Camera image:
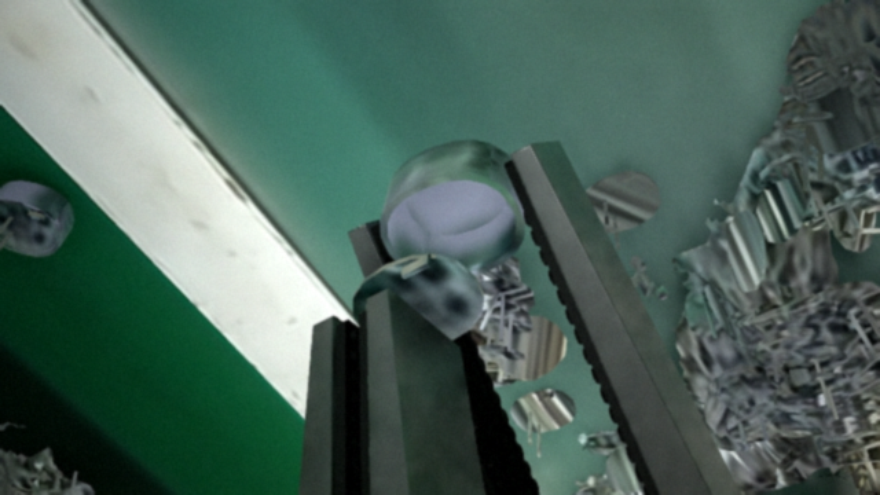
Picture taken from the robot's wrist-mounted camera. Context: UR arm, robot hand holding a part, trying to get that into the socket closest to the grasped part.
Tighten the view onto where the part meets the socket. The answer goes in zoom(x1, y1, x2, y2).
zoom(270, 70, 570, 370)
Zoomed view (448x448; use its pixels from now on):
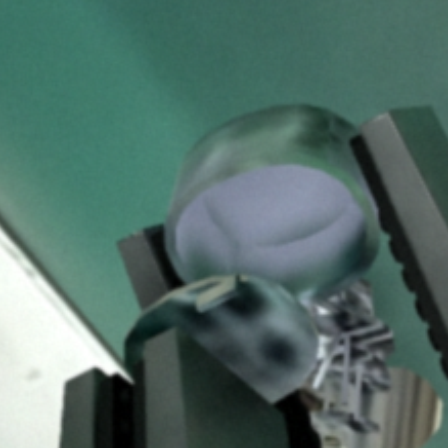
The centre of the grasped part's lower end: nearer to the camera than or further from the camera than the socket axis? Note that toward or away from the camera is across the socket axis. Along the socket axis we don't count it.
Further
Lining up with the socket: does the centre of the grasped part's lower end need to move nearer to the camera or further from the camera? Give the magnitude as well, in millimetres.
7.7 mm nearer
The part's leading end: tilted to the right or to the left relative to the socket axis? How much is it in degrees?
1 degree left
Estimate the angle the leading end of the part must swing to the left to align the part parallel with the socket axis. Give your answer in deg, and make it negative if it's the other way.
-1
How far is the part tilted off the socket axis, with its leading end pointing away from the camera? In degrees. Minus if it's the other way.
0
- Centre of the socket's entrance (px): [271, 239]
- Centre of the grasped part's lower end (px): [221, 347]
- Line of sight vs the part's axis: 41 degrees
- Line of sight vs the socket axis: 36 degrees
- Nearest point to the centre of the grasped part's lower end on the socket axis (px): [264, 302]
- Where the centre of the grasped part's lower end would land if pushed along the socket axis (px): [230, 283]
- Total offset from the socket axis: 8.8 mm
